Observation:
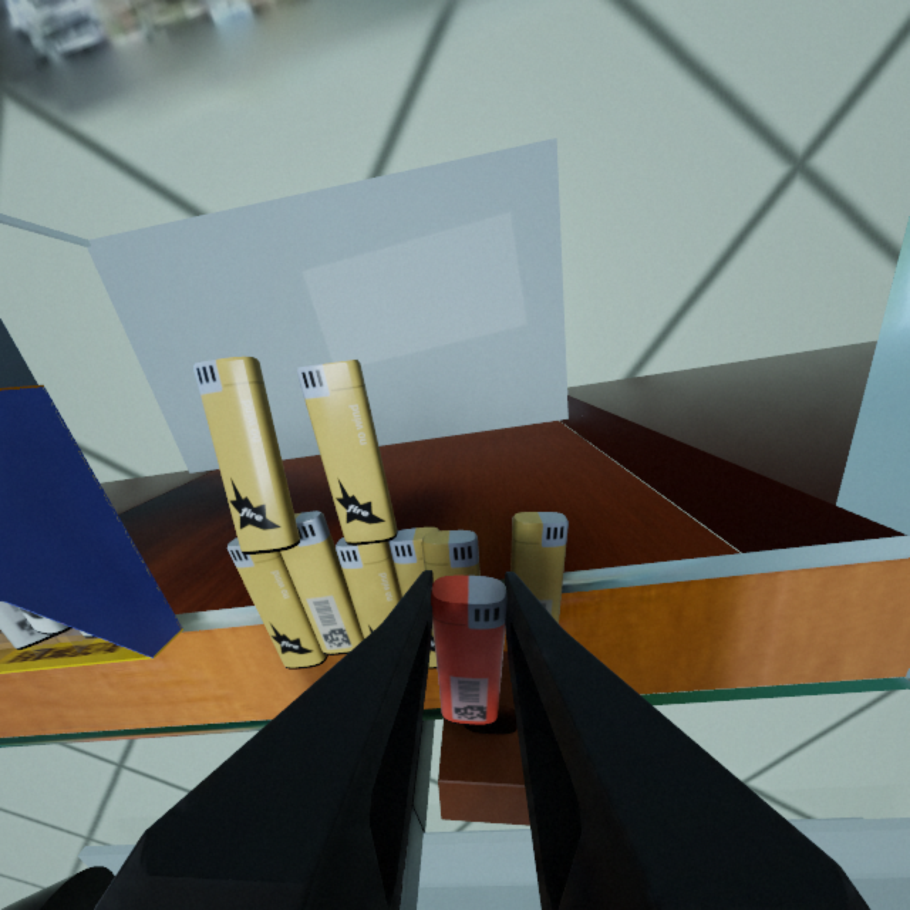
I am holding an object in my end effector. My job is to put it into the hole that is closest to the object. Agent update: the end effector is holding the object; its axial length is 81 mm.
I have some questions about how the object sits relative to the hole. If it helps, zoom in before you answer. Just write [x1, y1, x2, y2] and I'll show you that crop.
[310, 490, 630, 810]
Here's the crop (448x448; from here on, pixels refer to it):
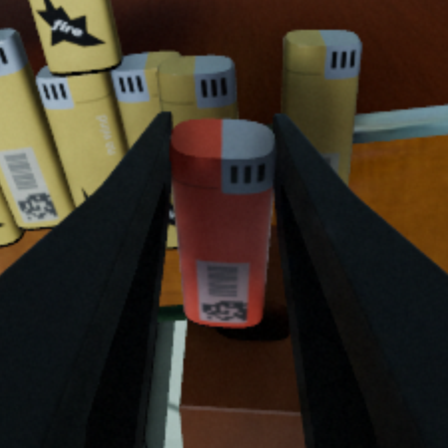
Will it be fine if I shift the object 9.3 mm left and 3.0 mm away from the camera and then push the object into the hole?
Not yet. That move goes the wrong way. Swing the object's rear end 10.2 degrees away from the camera, pivoting on its leading end. Shift the object 9.3 mm right and 3.0 mm away from the camera. Then guide it straight in.
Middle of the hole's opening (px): (252, 319)
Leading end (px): (223, 307)
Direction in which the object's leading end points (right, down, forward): [0.03, 0.88, 0.48]
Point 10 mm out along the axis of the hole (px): (252, 298)
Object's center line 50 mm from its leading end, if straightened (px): (219, 185)
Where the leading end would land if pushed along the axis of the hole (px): (224, 328)
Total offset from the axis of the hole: 9.8 mm
